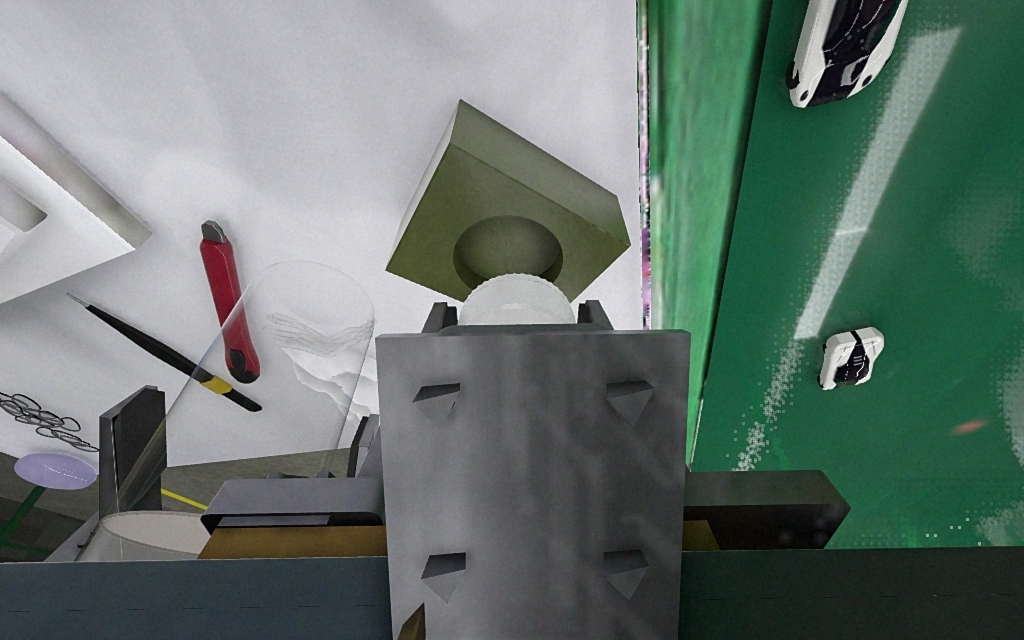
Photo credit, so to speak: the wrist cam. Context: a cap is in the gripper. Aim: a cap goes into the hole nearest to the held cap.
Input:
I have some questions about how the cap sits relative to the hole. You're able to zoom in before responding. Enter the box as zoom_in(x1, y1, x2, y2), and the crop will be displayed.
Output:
zoom_in(400, 170, 630, 400)
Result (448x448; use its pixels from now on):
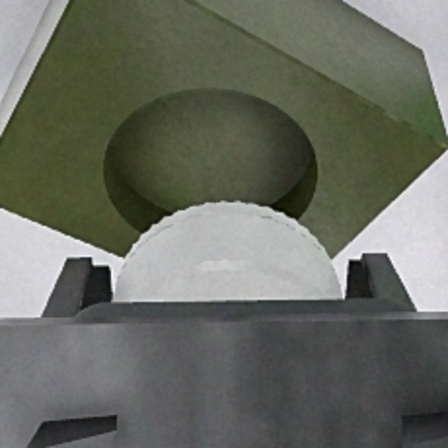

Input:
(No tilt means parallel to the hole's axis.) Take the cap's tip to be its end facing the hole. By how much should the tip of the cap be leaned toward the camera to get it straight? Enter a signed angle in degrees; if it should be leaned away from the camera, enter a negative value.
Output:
14°

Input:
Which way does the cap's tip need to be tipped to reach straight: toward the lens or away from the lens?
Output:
Toward the lens, by 14°.

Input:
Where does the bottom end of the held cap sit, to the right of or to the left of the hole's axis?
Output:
Right

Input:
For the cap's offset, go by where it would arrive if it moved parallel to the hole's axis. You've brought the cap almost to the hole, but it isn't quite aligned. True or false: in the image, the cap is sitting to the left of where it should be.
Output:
False
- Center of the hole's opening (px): (210, 179)
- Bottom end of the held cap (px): (227, 298)
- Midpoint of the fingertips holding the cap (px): (227, 319)
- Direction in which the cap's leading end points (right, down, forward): [-0.01, -0.57, 0.82]
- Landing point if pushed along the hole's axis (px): (227, 182)
